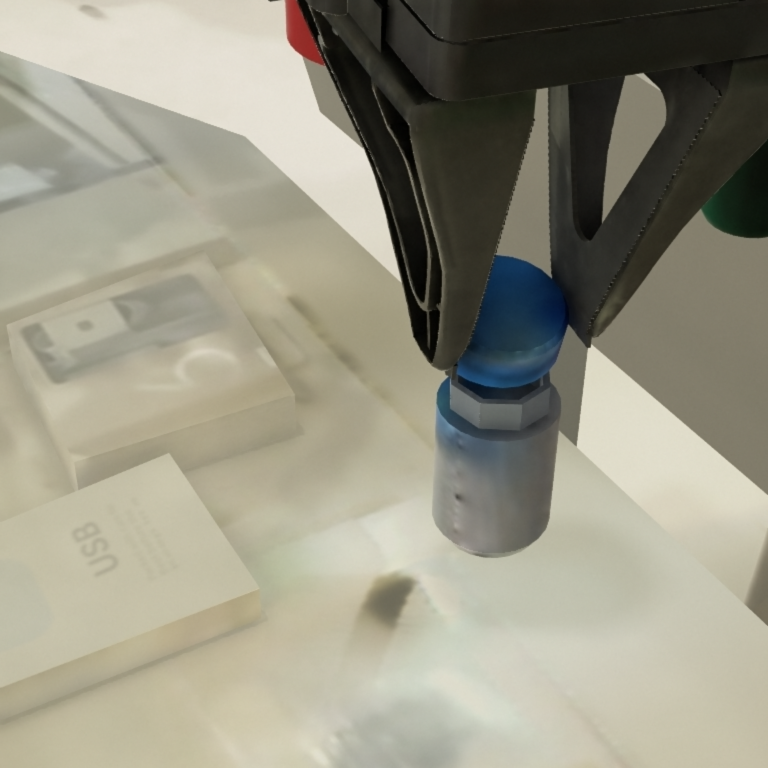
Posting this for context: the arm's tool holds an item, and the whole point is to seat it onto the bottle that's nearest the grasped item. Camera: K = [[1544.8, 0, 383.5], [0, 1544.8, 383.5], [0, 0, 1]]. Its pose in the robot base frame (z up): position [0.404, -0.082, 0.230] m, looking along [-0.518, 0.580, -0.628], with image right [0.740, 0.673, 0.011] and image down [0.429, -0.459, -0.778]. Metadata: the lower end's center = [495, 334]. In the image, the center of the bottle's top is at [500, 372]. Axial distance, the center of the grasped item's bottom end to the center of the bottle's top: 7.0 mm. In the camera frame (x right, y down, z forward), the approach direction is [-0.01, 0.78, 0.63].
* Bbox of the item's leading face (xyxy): [429, 284, 560, 387]
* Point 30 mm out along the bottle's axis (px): [509, 245]
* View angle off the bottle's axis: 52 degrees
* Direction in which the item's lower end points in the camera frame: [-0.11, 0.60, 0.79]
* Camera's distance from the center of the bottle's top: 30.5 cm
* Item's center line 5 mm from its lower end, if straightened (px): [496, 314]
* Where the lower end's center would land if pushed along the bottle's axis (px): [493, 362]
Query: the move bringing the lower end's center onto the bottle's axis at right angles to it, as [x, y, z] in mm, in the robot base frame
[2.9, -1.4, 0.0]
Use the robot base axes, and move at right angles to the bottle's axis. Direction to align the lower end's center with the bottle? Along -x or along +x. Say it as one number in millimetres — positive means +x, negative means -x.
2.9
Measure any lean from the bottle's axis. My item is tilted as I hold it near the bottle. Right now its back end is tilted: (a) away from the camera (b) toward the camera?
b
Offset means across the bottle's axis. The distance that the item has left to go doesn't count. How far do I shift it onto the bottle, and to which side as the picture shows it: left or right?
1.5 mm to the right
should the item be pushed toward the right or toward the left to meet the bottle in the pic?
toward the right
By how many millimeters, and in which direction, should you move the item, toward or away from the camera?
2.9 mm toward the camera
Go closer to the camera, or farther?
Closer.
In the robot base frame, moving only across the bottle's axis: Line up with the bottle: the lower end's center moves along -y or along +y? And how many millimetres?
-y, 1.4 mm
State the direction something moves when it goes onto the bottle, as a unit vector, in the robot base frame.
[0.00, 0.00, -1.00]
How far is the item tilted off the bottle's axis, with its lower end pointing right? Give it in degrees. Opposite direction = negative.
-7
